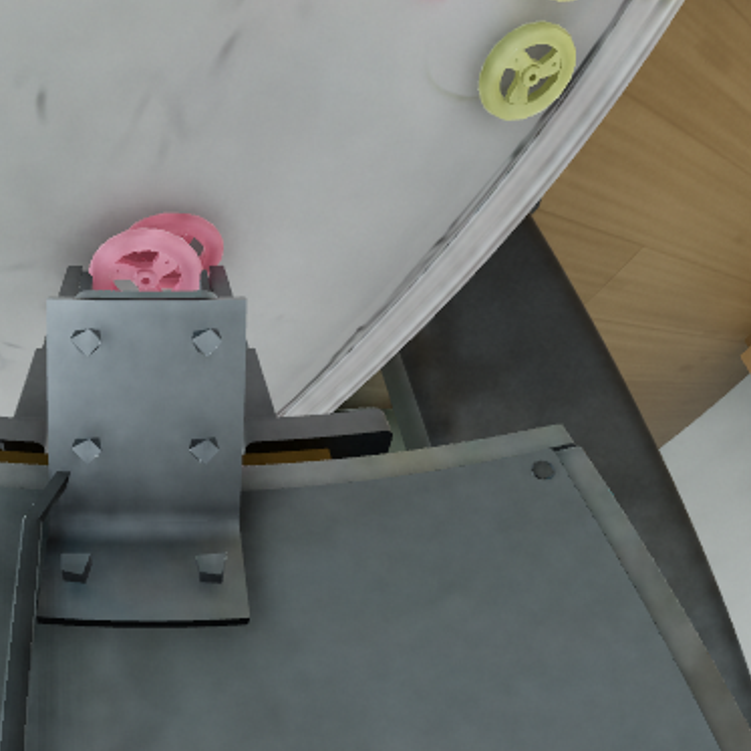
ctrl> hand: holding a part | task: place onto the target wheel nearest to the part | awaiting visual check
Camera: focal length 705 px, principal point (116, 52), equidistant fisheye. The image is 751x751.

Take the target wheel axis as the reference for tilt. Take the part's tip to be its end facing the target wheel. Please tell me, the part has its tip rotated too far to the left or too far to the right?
Too far to the right.
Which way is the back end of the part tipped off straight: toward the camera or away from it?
The back end is tipped toward the camera.
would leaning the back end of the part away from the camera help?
yes
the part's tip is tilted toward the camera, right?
no
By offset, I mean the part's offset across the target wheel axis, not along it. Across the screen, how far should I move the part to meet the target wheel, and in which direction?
7.3 mm to the right
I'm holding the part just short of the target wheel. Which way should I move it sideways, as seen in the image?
Right.
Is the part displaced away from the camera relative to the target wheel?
No
